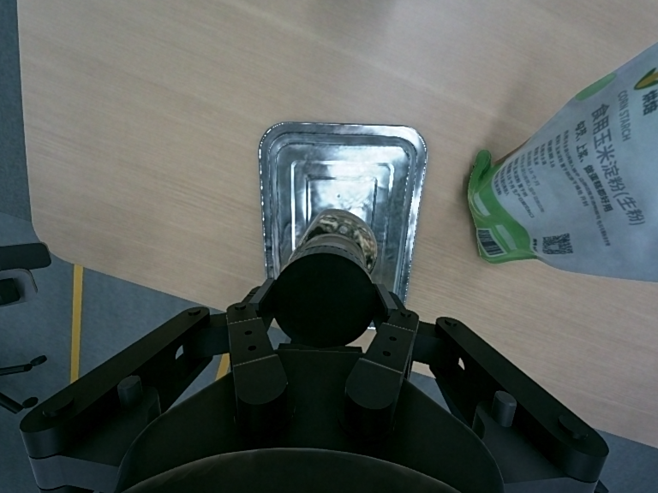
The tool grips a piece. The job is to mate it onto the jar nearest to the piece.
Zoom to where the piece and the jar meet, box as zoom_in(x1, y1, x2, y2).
zoom_in(240, 190, 400, 350)
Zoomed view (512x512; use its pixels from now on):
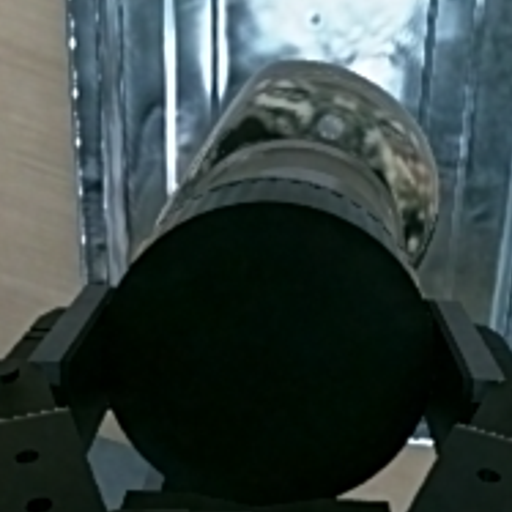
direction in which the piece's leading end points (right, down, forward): [0.01, -0.22, 0.97]
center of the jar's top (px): (289, 270)
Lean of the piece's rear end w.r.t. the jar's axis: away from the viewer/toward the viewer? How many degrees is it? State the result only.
toward, 5°
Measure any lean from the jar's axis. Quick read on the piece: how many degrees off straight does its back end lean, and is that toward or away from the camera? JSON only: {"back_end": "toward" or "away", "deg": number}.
{"back_end": "toward", "deg": 5}
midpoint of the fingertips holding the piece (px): (271, 339)
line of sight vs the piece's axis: 24°
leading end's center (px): (271, 322)
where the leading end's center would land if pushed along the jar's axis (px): (277, 257)
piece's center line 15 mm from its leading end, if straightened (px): (268, 360)
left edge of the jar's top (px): (180, 263)
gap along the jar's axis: 33.6 mm
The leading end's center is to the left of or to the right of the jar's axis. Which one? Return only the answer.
left
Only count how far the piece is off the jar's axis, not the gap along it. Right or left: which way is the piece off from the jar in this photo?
It's off to the left.
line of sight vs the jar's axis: 25°
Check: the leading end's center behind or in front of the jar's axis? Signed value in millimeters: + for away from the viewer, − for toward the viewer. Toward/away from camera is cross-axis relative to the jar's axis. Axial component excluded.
-3.3
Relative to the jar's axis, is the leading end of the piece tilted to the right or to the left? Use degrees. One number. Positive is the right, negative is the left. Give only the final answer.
-1
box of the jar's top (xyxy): [181, 166, 397, 365]
